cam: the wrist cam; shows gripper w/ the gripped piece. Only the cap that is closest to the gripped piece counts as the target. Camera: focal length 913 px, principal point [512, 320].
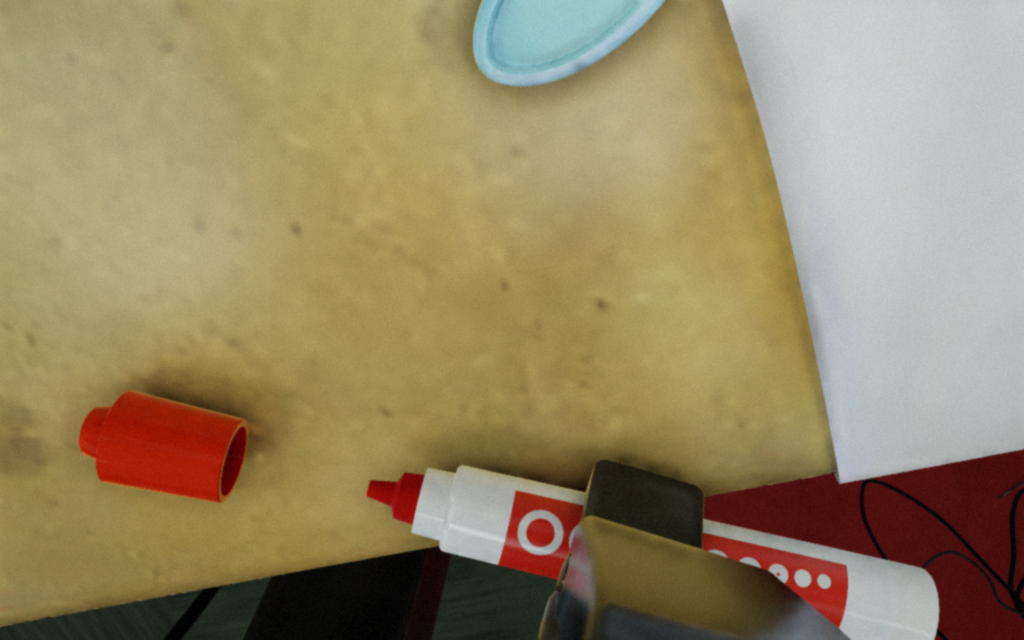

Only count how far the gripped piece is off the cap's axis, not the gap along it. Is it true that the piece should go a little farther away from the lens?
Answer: Yes
